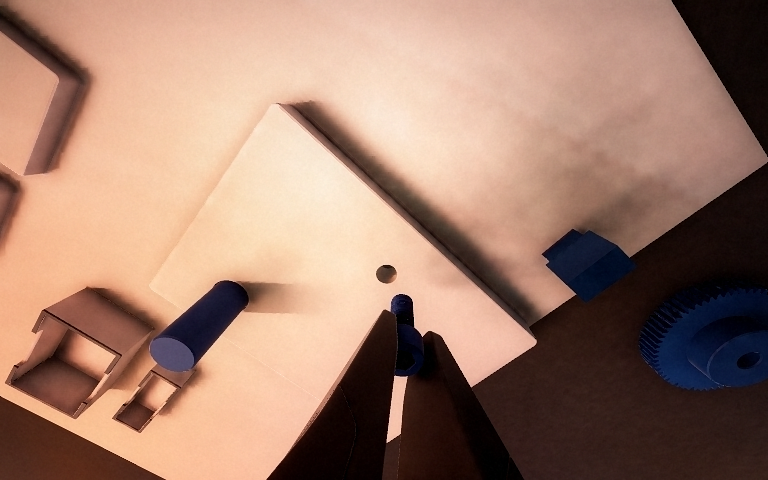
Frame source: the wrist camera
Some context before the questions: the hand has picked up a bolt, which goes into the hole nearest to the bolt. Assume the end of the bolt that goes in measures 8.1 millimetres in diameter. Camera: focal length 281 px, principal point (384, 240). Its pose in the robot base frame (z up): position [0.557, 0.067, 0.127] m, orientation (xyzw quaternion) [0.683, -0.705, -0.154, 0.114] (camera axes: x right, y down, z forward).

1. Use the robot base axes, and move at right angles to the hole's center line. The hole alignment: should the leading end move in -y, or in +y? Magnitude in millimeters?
6.3 mm +y
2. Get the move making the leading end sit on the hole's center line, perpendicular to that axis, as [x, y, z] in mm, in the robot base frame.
[2.1, 6.3, 0.0]
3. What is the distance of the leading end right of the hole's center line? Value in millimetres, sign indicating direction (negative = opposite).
6.4
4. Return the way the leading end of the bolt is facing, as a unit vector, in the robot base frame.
[-0.01, -0.01, -1.00]
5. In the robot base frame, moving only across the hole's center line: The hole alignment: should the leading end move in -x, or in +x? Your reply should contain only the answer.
+x
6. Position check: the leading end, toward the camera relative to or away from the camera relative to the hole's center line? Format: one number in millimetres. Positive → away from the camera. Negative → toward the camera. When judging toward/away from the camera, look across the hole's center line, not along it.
1.8
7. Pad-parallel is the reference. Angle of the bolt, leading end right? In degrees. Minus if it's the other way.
1.4
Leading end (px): (401, 302)
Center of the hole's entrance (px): (386, 274)
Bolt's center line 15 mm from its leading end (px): (401, 328)
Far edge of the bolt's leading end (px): (401, 311)
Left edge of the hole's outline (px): (376, 274)
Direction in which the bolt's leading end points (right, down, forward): [0.06, -0.36, 0.93]
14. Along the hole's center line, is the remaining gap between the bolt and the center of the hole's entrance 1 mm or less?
No
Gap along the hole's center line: 17.6 mm
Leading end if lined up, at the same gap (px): (384, 297)
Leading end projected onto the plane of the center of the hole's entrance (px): (401, 278)
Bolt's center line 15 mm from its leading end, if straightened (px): (402, 329)
